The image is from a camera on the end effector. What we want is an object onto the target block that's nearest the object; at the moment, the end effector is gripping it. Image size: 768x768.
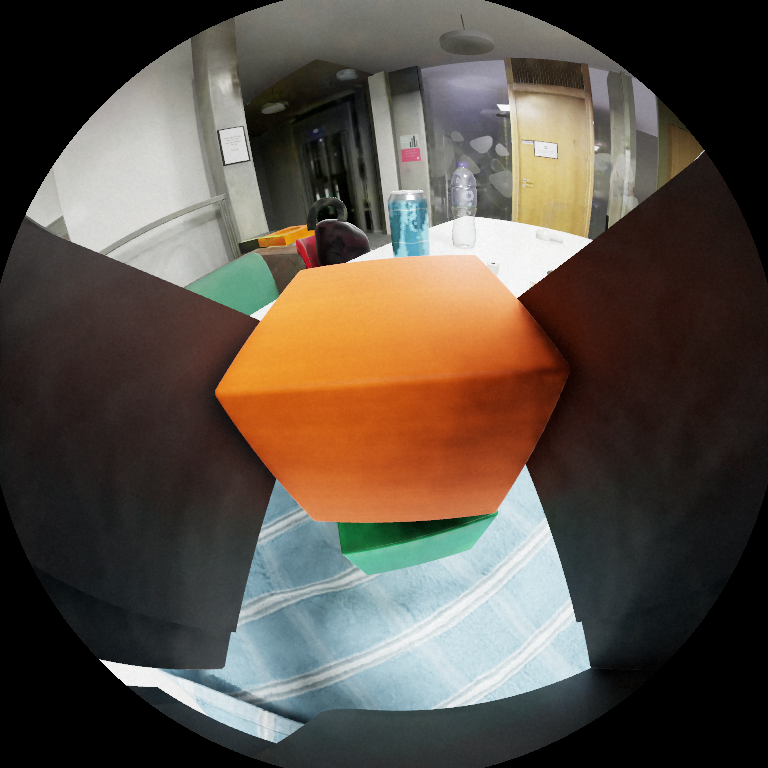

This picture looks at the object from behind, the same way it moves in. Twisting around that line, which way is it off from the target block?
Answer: Clockwise.
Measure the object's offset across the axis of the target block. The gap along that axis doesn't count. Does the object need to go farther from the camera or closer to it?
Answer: Closer to the camera, by 2.1 mm.
